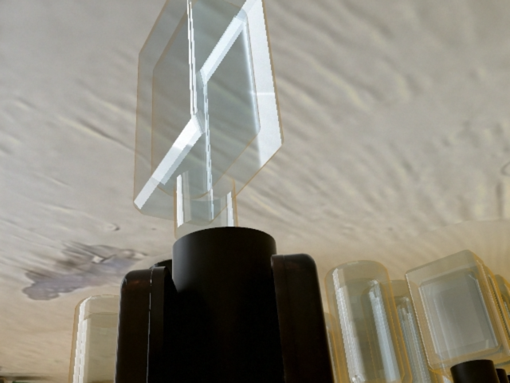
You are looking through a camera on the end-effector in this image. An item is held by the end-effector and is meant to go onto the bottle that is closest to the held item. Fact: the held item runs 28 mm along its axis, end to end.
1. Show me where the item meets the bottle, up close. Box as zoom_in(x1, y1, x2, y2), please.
zoom_in(100, 110, 370, 380)
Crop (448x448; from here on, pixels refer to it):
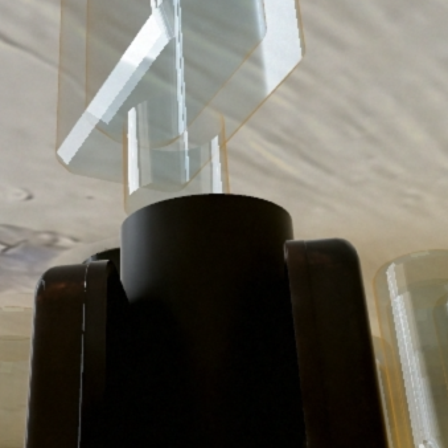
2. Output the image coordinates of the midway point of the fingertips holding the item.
[206, 292]
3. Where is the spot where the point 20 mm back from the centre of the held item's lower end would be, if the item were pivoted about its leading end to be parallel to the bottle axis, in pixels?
[217, 407]
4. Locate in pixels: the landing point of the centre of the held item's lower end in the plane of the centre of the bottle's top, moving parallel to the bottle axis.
[204, 189]
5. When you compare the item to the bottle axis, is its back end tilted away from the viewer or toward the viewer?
Away
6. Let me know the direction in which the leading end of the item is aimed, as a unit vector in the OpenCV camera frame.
[-0.07, -0.88, 0.46]
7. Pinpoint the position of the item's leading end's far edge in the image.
[207, 259]
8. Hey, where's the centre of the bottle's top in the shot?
[177, 205]
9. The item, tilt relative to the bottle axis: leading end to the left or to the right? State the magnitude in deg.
0°
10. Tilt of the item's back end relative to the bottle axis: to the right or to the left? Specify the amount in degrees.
0°
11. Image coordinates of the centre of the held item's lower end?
[206, 229]
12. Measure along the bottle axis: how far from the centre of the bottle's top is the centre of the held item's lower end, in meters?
0.0051 m
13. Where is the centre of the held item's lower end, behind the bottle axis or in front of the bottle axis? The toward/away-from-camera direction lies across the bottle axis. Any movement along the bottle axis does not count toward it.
In front
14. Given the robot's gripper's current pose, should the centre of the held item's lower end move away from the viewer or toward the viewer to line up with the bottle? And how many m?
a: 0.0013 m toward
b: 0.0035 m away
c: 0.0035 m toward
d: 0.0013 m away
b
